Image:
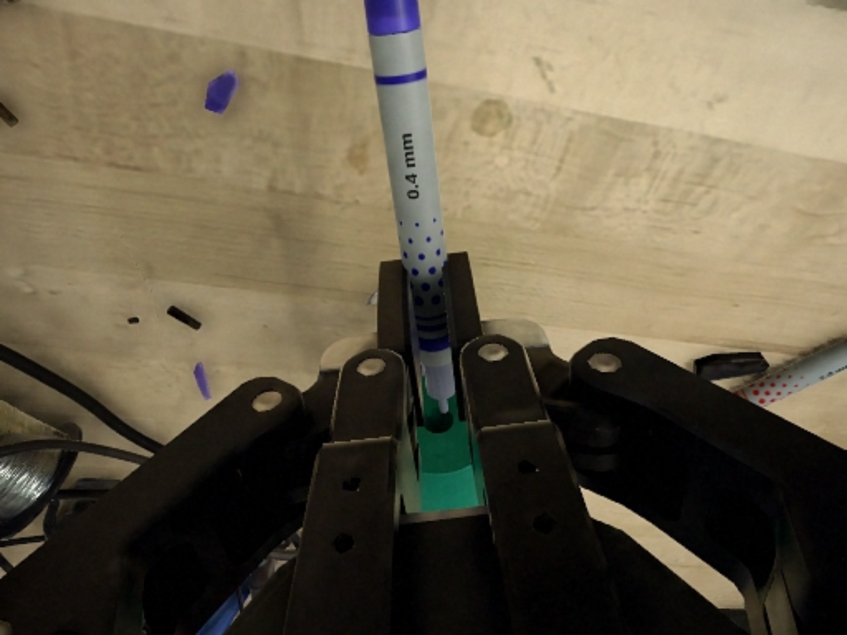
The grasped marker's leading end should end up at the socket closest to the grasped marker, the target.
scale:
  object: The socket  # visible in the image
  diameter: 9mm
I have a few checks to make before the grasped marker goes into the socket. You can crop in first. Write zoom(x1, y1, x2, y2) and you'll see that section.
zoom(370, 290, 540, 460)
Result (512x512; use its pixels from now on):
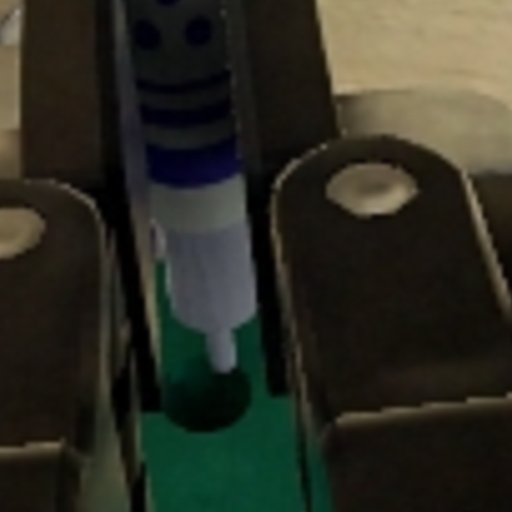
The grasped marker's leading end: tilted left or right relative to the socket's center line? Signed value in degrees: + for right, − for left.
1
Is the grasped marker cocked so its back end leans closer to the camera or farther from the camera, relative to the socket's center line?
Farther
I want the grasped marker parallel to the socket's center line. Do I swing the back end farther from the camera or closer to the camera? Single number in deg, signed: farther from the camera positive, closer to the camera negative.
-11
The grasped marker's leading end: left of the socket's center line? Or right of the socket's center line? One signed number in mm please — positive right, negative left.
2.0
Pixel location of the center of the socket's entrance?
(205, 393)
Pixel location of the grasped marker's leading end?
(224, 368)
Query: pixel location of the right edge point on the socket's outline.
(252, 389)
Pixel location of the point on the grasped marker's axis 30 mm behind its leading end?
(190, 107)
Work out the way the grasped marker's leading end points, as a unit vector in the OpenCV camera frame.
[0.11, 0.83, 0.54]
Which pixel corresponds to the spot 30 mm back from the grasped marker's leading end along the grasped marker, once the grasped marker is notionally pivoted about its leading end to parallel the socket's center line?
(204, 151)
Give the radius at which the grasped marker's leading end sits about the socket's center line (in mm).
2.0 mm
